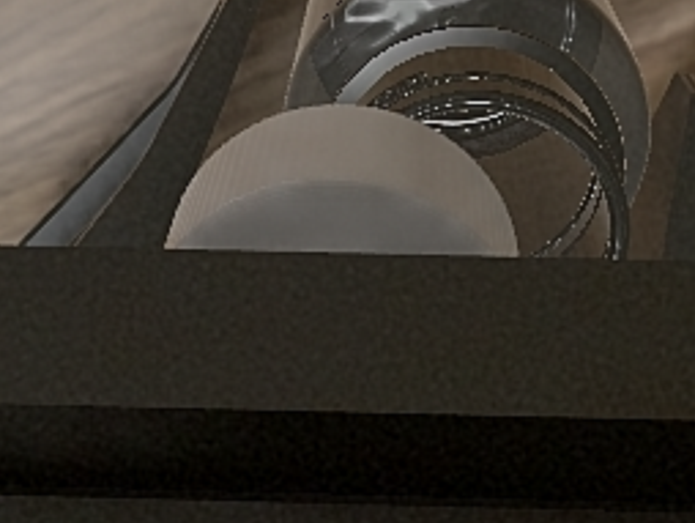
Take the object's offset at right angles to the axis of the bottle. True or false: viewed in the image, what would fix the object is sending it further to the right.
True
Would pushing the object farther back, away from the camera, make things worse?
Yes
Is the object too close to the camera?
No.
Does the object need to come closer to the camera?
Yes.
